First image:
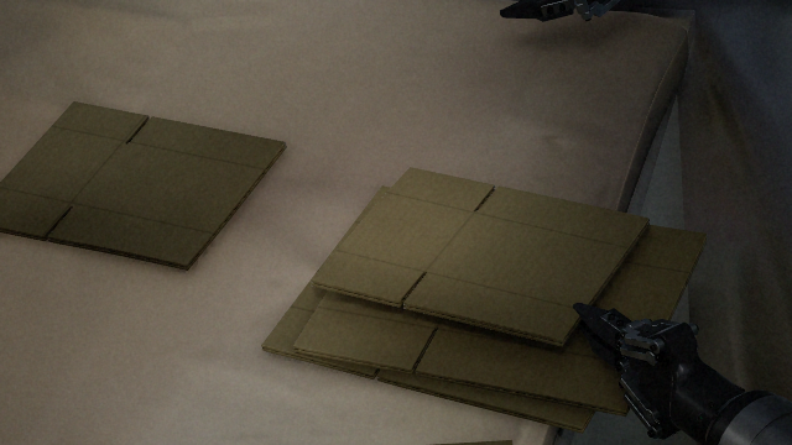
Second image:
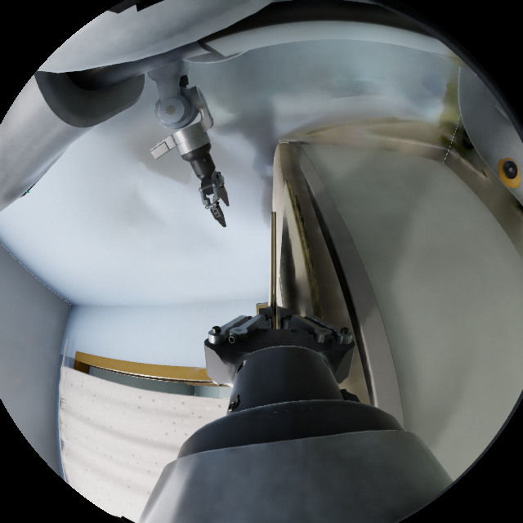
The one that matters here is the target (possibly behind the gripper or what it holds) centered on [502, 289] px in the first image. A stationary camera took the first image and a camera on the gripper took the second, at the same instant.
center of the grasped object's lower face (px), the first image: (482, 255)
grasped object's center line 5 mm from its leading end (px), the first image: (482, 250)
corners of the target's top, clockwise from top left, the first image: (392, 182), (708, 232), (626, 410), (290, 348)
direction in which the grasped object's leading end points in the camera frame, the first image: [0.04, 0.83, 0.55]
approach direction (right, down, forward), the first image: [0.11, 0.77, 0.62]
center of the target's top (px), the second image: (290, 295)
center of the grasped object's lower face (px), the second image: (273, 295)
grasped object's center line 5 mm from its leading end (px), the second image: (270, 295)
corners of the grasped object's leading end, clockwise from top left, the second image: (276, 211), (276, 348), (270, 350), (272, 270)
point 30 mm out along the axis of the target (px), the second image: (271, 296)
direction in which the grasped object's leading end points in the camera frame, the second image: [1.00, 0.02, -0.03]
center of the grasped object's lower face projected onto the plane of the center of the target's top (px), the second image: (288, 294)
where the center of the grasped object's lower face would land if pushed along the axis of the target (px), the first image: (485, 280)

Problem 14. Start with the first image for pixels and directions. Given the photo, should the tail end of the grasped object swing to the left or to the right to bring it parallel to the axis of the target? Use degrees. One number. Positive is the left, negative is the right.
4.3

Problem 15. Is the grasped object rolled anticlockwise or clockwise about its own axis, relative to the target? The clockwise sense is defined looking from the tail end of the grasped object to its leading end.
clockwise

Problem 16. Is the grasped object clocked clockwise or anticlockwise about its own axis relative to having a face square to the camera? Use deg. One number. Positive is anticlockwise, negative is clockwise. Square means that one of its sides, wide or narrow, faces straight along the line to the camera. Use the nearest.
-25.0

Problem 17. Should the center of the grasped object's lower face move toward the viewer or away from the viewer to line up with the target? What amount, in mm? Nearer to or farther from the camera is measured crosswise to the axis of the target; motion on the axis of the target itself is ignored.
14.0 mm toward

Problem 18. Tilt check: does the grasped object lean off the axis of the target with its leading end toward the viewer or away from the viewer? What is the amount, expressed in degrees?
5.1° toward

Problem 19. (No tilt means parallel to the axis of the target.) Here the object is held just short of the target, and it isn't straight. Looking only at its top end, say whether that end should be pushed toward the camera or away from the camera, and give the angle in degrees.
Toward the camera, 5.1°

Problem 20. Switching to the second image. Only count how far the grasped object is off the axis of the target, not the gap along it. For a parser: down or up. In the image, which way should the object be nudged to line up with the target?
down

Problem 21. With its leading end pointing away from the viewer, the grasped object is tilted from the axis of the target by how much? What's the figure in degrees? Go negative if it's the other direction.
-0.4

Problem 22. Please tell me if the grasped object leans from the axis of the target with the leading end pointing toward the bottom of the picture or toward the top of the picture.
down
